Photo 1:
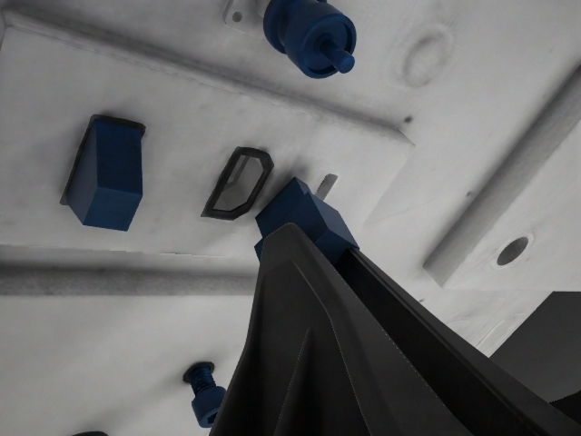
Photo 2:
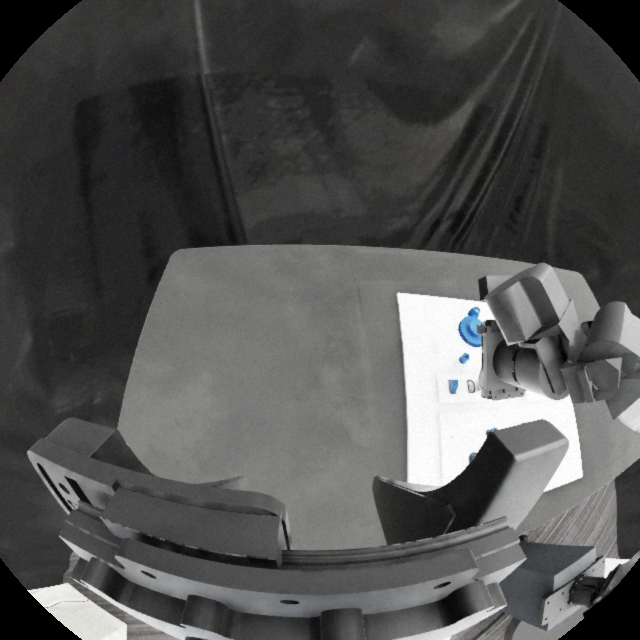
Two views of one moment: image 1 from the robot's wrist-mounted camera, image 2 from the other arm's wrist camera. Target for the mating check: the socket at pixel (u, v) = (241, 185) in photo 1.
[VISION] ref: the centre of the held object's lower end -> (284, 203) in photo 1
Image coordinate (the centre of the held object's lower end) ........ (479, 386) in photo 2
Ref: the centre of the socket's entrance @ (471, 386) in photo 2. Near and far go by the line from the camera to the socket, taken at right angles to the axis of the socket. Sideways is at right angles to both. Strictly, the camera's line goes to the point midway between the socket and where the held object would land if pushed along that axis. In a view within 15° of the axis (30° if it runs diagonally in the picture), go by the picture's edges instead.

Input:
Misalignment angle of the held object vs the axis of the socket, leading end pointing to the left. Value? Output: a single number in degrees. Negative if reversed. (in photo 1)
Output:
-7
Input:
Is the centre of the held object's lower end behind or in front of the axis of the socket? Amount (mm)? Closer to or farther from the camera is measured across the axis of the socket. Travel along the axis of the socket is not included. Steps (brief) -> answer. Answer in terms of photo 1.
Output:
Photo 1: leading end at (284, 203), socket at (241, 185)
Photo 2: leading end at (479, 386), socket at (471, 386)
Let g be the gap along the axis, d the offset away from photo 1's camera, and s the offset to the right in photo 1
s ≈ 6.8 mm
In photo 1 it looks 10.7 mm out along the axis: 0.71 g + 0.7 d - 0.02 s = 10.7
In photo 2 it looks 7.5 mm across the axis (down is positive): 0.9 d - 0.43 s = 7.5
Solving: g = 3.8 mm, d = 11.6 mm
Final answer: Behind, 11.6 mm
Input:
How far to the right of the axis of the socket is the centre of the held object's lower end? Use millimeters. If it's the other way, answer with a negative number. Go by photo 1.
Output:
6.8
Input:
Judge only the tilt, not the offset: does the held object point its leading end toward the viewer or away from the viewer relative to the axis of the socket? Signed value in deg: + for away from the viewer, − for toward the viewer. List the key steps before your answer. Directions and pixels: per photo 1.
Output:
If it were straight, the held object would be seen about 50° from end-on
It's seen about 40° from end-on
Its tail end leans 50 - 40 = 10° toward the viewer, so its leading end points away from the viewer
Final answer: 10
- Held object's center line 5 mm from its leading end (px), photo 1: (289, 214)
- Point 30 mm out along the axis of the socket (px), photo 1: (292, 263)
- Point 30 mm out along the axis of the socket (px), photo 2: (480, 379)
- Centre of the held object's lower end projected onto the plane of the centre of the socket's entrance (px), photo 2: (478, 387)
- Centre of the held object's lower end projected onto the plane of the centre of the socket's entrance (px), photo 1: (278, 195)
